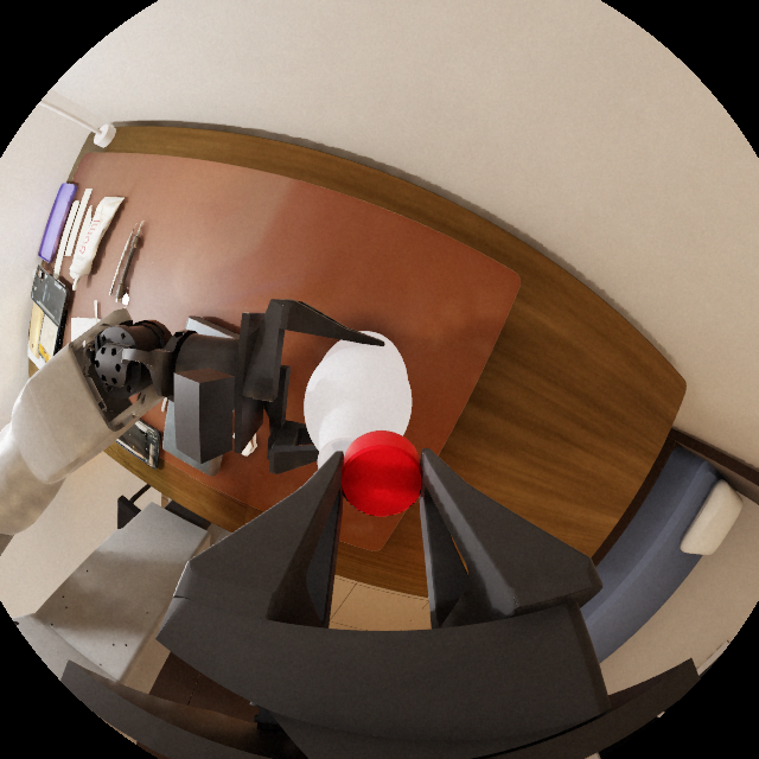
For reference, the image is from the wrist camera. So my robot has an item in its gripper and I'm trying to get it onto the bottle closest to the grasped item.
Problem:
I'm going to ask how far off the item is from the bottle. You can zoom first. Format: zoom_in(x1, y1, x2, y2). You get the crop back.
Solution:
zoom_in(260, 390, 480, 610)
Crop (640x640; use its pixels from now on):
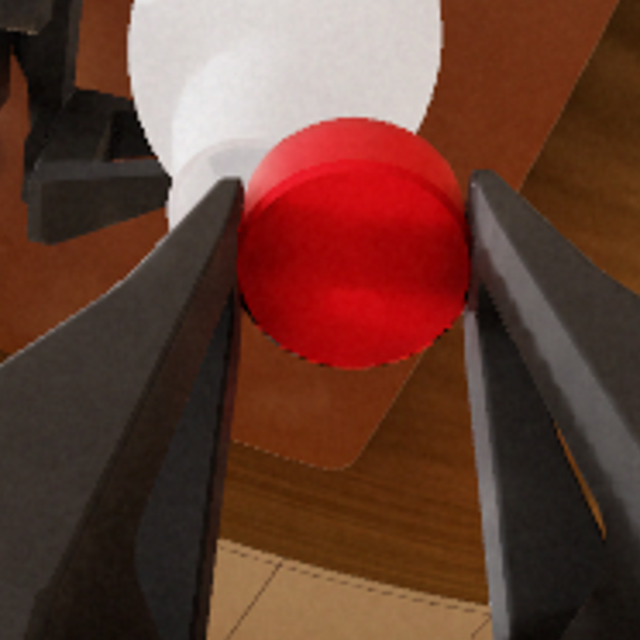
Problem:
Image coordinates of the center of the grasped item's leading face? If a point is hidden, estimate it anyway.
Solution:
(352, 219)
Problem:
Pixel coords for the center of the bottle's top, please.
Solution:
(251, 216)
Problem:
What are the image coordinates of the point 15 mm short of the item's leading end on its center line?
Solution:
(354, 273)
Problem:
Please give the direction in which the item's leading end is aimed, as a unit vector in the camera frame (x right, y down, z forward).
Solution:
[-0.01, -0.18, 0.98]
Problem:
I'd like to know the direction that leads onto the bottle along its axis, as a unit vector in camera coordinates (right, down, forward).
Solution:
[-0.01, -0.20, 0.98]
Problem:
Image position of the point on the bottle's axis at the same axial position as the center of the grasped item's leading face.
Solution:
(249, 225)
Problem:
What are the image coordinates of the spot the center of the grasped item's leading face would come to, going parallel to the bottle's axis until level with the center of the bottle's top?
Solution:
(352, 211)
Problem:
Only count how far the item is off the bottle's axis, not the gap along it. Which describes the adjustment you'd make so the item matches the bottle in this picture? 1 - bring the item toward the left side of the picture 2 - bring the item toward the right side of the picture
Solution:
1
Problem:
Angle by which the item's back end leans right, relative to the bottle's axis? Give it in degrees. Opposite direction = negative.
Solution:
0
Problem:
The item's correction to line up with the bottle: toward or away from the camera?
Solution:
Away
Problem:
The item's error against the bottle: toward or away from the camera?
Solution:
Toward
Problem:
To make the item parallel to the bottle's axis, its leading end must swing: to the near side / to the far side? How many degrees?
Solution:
Near side, 1°
